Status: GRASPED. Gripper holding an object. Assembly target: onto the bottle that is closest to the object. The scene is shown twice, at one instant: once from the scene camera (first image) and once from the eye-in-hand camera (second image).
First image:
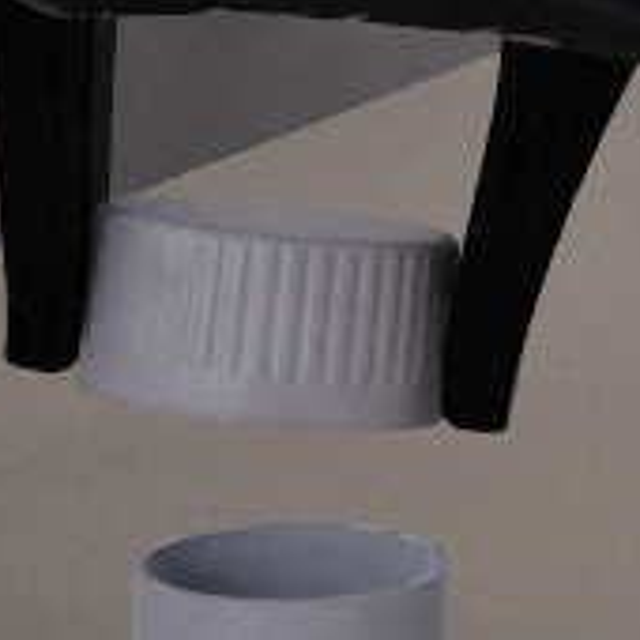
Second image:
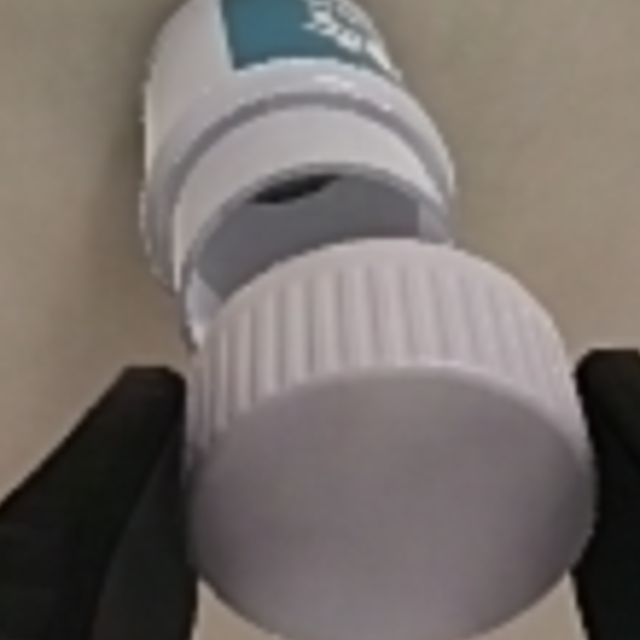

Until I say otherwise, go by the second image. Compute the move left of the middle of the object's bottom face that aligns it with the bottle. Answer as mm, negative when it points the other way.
+2.2

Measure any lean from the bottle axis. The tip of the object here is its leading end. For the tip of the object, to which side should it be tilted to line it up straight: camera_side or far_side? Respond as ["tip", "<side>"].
["tip", "far_side"]

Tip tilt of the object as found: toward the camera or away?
As found, the tip is tilted 5° toward the camera.

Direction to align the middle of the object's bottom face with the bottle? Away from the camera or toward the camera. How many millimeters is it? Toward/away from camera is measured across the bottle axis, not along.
Toward, 3.2 mm

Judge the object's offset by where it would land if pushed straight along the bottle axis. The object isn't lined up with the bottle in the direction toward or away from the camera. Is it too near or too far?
Too far

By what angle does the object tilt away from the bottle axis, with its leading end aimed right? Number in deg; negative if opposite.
+7
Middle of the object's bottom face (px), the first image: (260, 402)
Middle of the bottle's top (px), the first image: (290, 562)
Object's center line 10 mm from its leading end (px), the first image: (270, 300)
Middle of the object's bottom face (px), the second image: (378, 396)
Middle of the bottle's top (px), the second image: (325, 299)
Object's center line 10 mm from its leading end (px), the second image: (385, 466)
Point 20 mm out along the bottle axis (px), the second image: (354, 401)
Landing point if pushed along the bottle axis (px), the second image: (353, 319)
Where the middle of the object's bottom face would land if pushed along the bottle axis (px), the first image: (262, 555)

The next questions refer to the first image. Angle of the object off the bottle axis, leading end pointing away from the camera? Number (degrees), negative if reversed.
-6

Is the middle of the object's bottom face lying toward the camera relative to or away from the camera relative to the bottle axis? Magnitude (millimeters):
Away, 2.8 mm

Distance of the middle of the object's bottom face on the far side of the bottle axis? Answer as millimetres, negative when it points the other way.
+2.8
